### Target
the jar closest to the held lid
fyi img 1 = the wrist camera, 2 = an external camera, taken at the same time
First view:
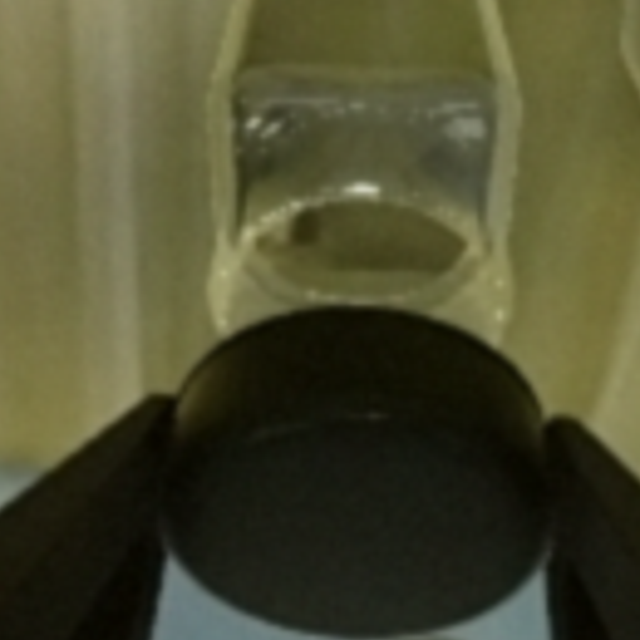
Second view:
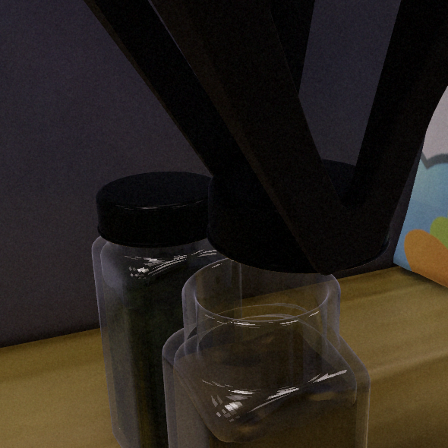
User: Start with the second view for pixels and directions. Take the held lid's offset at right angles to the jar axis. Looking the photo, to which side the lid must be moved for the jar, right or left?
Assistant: Left
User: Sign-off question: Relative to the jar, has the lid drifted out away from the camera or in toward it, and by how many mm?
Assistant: Out away from the camera, 4.6 mm
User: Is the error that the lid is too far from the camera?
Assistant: Yes
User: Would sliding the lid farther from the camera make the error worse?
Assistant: Yes
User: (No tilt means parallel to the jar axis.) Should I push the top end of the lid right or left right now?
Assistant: Left
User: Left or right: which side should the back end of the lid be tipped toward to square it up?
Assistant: Left
